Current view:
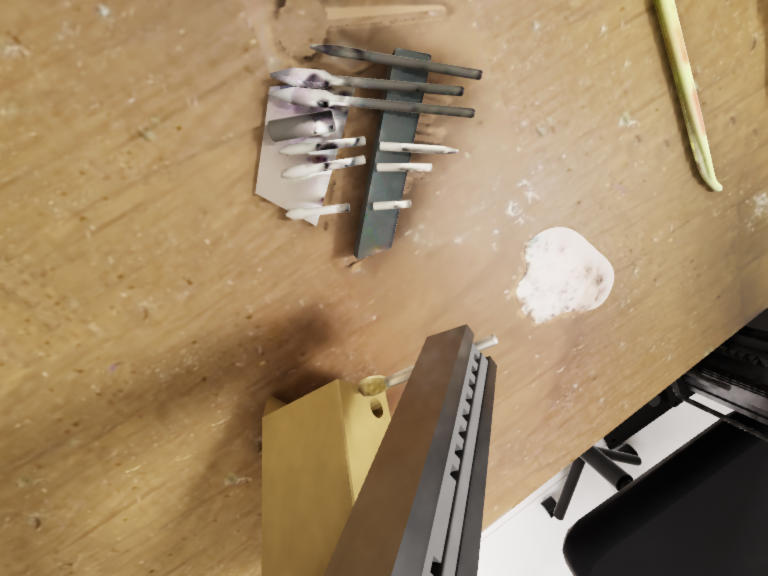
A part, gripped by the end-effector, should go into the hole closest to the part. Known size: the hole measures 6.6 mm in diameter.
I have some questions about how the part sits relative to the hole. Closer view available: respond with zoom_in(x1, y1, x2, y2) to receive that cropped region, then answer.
zoom_in(320, 330, 440, 450)
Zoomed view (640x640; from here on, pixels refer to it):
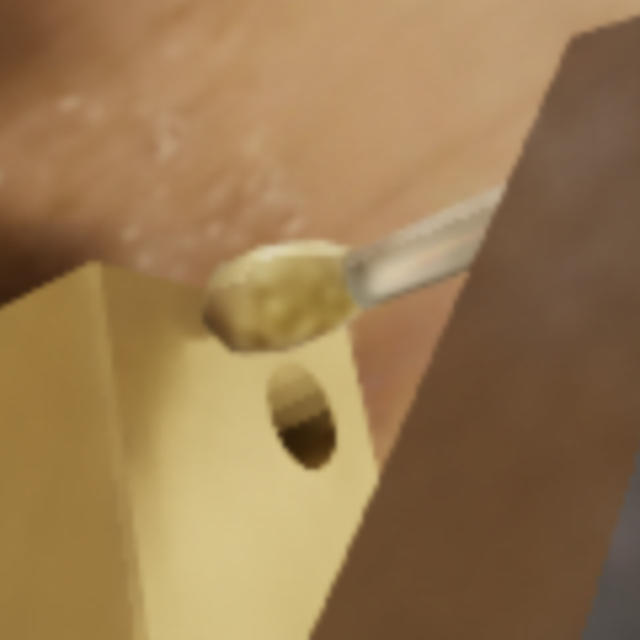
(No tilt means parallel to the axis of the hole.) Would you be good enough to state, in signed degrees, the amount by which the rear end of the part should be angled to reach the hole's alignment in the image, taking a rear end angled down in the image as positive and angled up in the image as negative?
-3°
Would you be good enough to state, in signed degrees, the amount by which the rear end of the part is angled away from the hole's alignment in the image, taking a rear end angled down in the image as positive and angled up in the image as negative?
+3°
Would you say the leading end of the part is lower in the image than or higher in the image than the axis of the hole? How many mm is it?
7 mm higher
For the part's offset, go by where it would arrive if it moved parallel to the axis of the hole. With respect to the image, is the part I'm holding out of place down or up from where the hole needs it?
up
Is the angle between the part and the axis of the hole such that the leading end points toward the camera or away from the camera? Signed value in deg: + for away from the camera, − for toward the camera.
4
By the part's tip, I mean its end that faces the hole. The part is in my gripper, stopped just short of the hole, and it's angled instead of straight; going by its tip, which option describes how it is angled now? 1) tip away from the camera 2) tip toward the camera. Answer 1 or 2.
1
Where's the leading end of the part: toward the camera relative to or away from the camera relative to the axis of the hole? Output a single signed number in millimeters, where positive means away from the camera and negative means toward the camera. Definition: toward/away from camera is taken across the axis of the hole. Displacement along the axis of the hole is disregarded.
-7
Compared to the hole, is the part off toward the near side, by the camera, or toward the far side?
Toward the near side, 7 mm.
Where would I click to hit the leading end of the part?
(216, 320)
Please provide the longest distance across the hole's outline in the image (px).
113
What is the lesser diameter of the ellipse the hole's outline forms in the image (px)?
60
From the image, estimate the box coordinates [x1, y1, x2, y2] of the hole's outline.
[267, 361, 335, 469]
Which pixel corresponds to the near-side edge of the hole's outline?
(274, 429)
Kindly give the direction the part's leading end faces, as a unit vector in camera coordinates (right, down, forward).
[-0.77, 0.44, 0.46]
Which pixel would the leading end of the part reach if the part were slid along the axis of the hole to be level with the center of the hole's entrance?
(195, 330)
